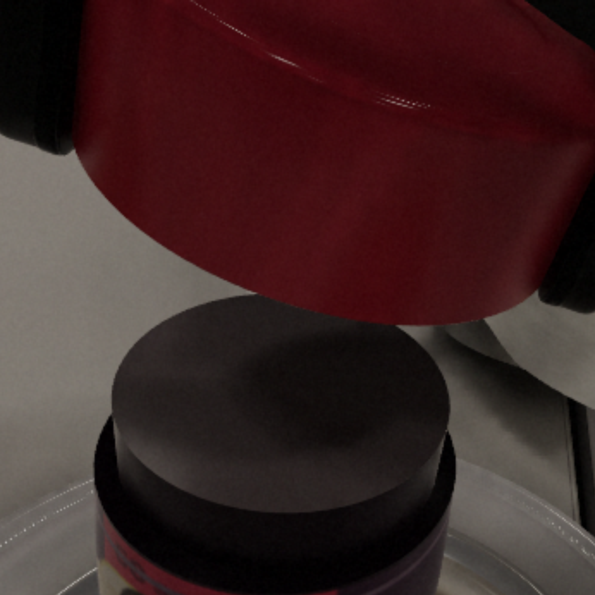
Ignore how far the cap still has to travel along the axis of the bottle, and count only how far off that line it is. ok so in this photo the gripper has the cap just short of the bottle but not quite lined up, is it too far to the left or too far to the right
too far to the right
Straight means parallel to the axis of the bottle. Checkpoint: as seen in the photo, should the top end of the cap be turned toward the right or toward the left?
left
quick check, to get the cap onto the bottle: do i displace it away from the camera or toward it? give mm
away from the camera, 2.1 mm
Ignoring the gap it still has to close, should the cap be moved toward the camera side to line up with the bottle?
No
